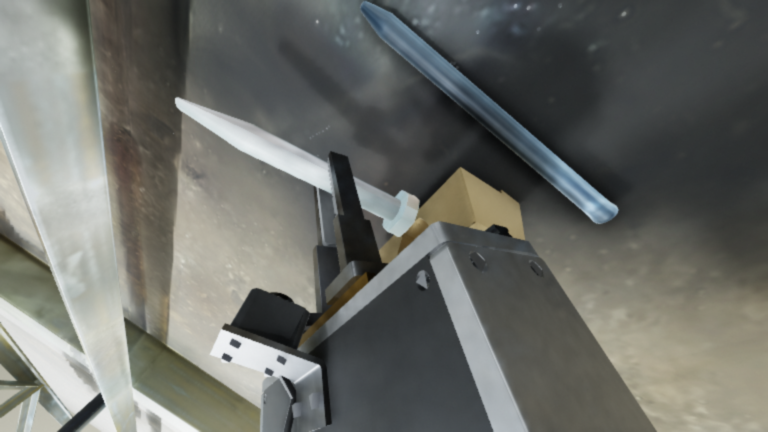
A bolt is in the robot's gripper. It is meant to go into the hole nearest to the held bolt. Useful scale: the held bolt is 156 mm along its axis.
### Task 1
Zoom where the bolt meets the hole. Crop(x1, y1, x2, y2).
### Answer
crop(220, 100, 510, 390)
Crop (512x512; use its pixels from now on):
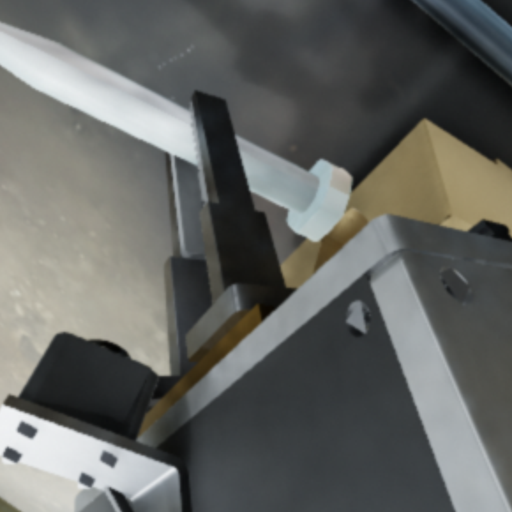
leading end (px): (331, 206)
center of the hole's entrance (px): (339, 250)
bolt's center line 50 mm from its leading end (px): (226, 154)
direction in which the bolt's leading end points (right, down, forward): [0.85, 0.41, 0.33]
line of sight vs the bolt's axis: 65.9 degrees
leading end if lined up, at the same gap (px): (315, 238)
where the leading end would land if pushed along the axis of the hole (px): (354, 218)
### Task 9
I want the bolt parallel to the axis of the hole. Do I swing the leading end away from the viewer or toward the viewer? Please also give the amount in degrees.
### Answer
toward, 0.8 degrees
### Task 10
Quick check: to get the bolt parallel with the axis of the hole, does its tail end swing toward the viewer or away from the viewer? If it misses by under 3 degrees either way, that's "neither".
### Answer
neither
